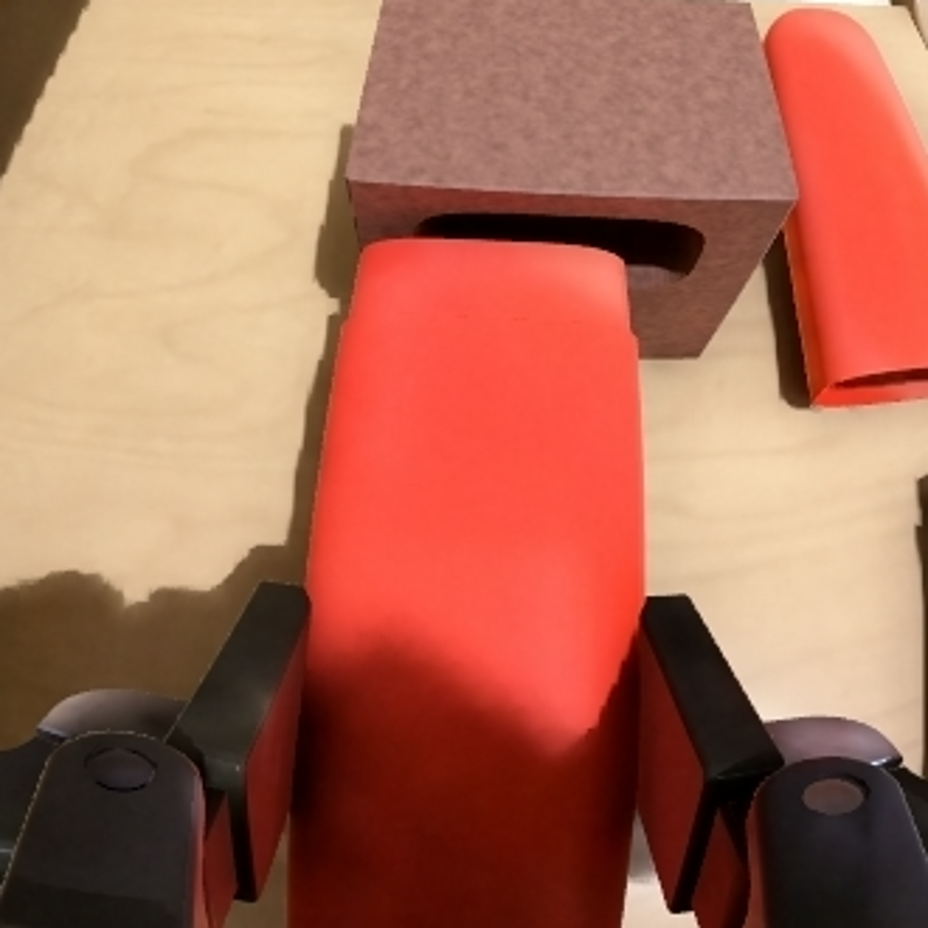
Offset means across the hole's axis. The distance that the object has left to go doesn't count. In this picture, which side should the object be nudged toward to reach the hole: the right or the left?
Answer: It should be nudged toward the right.
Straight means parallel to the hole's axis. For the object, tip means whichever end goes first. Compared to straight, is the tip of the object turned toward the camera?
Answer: No
